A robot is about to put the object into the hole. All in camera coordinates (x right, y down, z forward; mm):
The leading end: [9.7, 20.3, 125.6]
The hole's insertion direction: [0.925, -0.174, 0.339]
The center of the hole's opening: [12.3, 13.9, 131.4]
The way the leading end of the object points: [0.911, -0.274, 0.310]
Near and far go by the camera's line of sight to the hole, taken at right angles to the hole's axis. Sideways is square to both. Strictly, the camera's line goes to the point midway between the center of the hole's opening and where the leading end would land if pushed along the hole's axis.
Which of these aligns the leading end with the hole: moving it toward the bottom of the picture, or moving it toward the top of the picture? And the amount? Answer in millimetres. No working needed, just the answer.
6 mm up
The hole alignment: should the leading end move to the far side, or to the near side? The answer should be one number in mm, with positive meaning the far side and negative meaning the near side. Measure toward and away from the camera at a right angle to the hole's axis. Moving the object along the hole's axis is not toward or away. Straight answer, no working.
3
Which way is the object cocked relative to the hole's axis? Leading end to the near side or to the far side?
Near side
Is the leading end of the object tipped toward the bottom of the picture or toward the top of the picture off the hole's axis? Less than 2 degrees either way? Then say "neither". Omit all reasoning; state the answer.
Up
